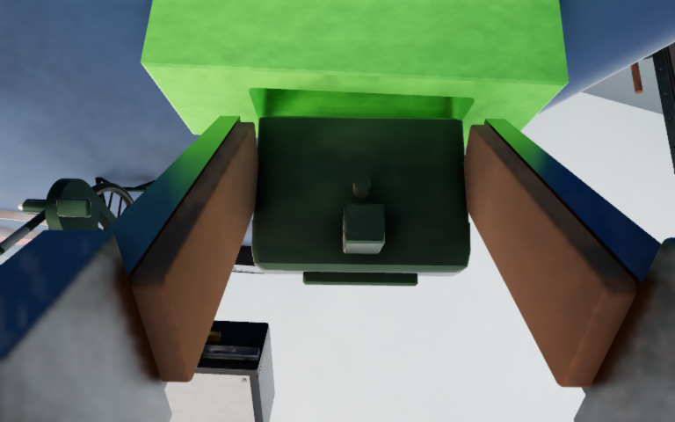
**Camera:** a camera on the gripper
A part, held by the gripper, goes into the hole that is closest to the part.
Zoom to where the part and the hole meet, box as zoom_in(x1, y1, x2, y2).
zoom_in(180, 22, 580, 422)
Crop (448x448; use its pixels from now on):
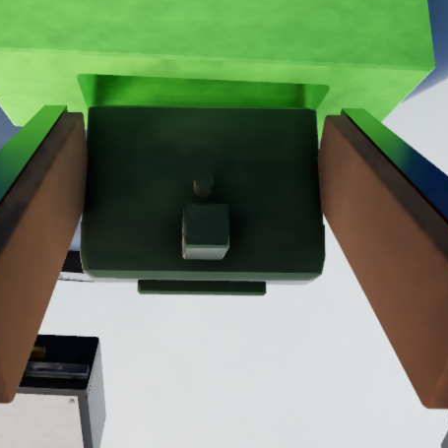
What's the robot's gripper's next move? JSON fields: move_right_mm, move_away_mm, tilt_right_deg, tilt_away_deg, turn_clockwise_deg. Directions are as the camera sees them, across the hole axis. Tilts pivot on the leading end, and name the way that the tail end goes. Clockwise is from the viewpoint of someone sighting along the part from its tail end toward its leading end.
{"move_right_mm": -0.1, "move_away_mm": -0.2, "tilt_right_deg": -2, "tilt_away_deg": 1, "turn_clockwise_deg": 1}
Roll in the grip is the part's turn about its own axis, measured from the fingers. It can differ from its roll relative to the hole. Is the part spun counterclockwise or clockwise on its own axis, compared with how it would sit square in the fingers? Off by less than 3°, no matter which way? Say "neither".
neither
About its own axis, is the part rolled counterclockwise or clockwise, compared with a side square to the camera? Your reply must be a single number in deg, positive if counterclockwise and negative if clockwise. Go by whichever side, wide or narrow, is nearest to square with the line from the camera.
-3
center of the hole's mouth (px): (200, 103)
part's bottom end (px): (200, 122)
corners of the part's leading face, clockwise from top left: (86, 103), (318, 106), (299, 138), (98, 135)
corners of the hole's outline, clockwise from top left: (74, 73), (332, 85), (304, 128), (91, 118)
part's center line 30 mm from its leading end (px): (200, 273)
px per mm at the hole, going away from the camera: 2.5
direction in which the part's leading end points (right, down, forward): [0.01, -0.96, 0.29]
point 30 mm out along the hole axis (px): (195, 251)
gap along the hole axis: 4.0 mm
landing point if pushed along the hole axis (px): (201, 103)
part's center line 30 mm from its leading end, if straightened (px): (195, 273)
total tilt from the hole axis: 2°
